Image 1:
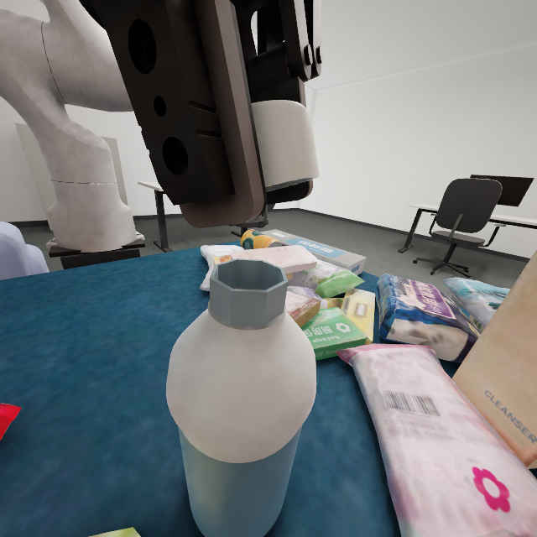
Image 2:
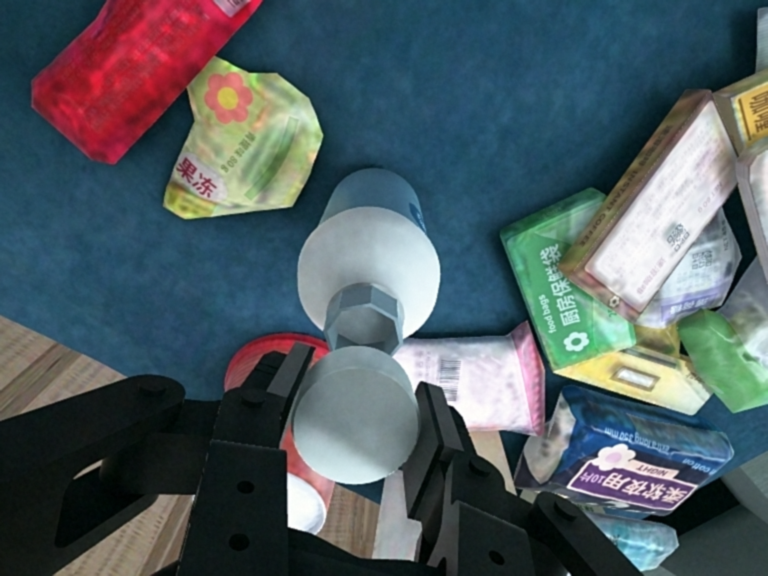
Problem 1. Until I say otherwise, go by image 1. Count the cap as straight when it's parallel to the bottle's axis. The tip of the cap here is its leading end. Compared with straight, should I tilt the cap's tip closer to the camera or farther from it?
Farther from the camera.
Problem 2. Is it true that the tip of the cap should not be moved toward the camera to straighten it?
Yes
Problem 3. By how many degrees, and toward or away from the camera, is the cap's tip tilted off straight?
6.8 degrees, toward the camera.
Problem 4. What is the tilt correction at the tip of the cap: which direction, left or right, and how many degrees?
Left, 18.0°
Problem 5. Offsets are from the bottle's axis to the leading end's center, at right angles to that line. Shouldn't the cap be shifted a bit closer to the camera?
No
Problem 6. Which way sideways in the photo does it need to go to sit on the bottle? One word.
left
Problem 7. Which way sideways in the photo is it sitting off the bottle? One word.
right
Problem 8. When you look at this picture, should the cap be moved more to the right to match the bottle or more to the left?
left
